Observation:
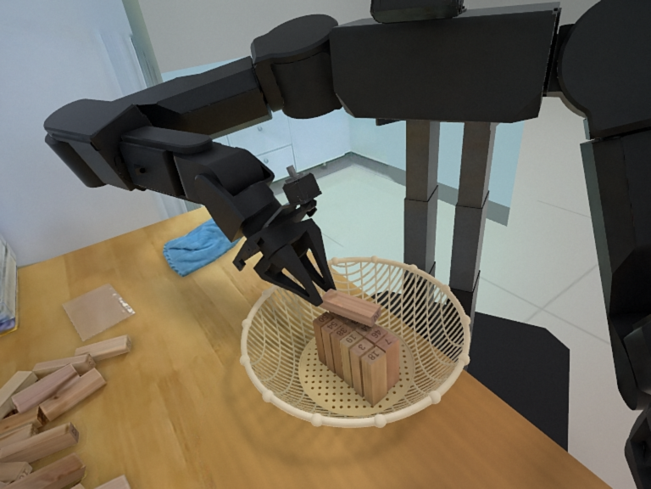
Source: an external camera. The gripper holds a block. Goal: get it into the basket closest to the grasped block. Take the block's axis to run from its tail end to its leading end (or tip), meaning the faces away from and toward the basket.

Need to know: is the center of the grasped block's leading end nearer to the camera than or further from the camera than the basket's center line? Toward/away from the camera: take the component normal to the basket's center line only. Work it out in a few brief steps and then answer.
Leading end at x=350, y=311, basket at x=351, y=320
Gap along the axis ≈ 3.0 mm
Pushed straight in, it lands at x=350, y=313
Its miss has a component of 6.9 px further from the camera
Scale that way ≈ 0.63 px/mm
Offset = 6.9 / 0.63 = 11.0 mm
So: Further
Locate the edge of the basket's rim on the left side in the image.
x=246, y=329
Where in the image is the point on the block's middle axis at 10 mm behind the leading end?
x=349, y=304
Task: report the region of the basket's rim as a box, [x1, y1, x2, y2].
[244, 258, 465, 418]
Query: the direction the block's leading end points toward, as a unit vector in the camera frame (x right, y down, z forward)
[0.12, 0.84, 0.53]
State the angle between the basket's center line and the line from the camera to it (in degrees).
46°
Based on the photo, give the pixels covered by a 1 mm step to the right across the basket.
0.9
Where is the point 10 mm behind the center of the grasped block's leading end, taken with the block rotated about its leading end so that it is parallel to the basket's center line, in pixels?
x=349, y=304
